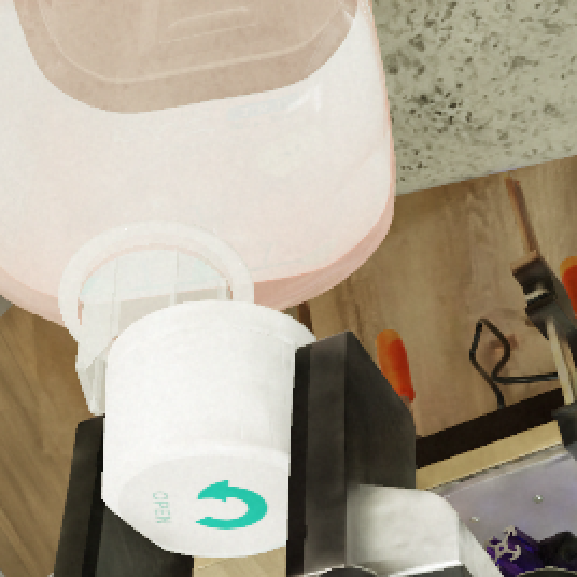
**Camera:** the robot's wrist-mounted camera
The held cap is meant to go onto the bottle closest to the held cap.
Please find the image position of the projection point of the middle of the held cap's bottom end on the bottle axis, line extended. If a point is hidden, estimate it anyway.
[155, 419]
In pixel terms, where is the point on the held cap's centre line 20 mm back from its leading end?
[213, 488]
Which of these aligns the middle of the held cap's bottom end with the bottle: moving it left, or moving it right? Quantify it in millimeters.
Left, 8.4 mm
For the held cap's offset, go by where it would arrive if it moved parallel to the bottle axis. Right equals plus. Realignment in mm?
-8.4 mm
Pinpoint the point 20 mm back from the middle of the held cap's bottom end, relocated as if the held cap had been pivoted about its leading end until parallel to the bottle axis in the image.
[215, 472]
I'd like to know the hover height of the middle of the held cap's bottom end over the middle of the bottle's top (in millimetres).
8.1 mm
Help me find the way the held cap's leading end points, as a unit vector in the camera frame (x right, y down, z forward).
[0.06, -0.80, 0.59]
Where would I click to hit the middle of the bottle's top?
[157, 381]
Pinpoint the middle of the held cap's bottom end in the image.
[214, 368]
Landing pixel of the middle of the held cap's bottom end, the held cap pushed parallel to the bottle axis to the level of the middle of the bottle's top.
[214, 330]
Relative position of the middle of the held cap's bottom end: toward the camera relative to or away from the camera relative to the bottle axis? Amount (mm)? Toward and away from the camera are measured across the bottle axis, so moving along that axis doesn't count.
Toward, 10.7 mm
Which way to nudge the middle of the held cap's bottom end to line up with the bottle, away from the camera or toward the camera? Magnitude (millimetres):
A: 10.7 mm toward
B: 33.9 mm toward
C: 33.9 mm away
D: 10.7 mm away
D
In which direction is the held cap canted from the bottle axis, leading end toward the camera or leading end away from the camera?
Toward
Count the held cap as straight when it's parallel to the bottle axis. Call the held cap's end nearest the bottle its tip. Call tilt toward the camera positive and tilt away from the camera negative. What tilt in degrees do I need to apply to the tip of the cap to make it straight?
-10.0°
